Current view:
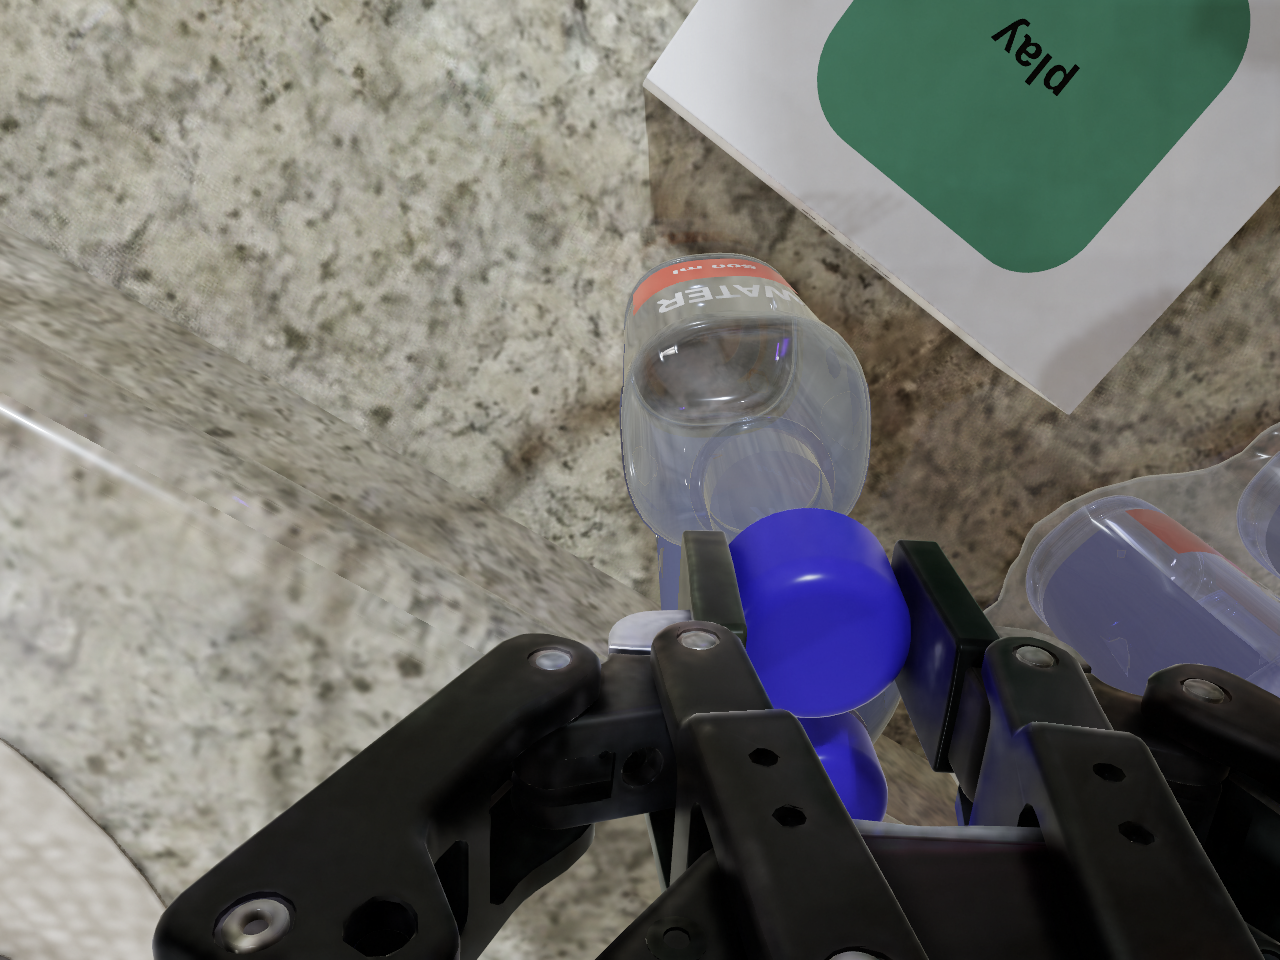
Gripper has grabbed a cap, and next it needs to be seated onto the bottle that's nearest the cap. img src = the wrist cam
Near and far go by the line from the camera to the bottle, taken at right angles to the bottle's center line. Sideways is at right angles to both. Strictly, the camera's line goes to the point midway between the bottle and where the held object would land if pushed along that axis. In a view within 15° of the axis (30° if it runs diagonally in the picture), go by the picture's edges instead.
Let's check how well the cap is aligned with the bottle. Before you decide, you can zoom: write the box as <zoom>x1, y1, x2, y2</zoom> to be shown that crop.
<zoom>660, 370, 1010, 720</zoom>
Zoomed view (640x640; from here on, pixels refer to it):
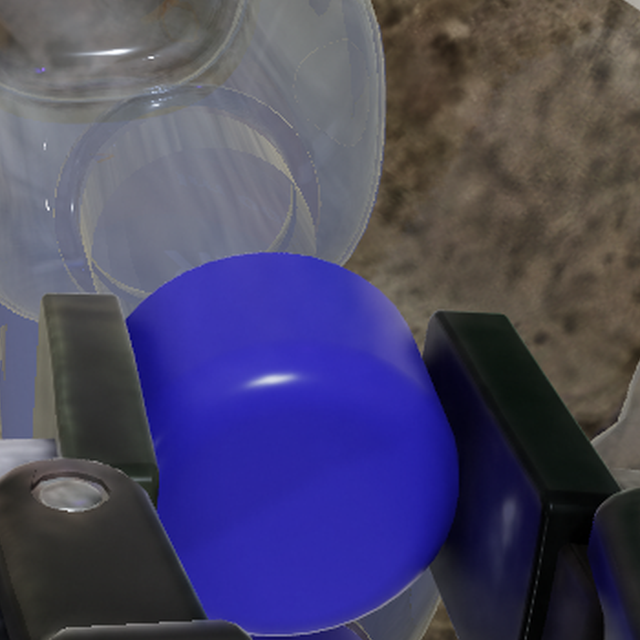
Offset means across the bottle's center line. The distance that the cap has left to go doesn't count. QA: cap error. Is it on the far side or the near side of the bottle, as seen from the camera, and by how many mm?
Far side, 2 mm
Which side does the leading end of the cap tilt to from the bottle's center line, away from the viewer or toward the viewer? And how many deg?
Toward, 5.6°
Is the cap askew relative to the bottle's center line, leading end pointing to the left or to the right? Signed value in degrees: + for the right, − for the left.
3.2
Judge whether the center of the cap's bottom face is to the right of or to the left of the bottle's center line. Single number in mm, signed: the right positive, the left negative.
1
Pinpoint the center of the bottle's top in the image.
(202, 255)
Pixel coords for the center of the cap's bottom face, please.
(258, 392)
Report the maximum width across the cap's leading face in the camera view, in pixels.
325 px
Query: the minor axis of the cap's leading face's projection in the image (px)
269 px
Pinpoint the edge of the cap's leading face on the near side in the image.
(208, 259)
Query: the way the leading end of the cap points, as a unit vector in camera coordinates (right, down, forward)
[0.01, -0.45, 0.89]
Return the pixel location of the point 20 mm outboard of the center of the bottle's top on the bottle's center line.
(229, 329)
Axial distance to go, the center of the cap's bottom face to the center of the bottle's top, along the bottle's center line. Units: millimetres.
31 mm
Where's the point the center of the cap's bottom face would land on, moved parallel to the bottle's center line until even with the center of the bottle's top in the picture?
(212, 268)
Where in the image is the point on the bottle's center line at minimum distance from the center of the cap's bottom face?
(247, 377)
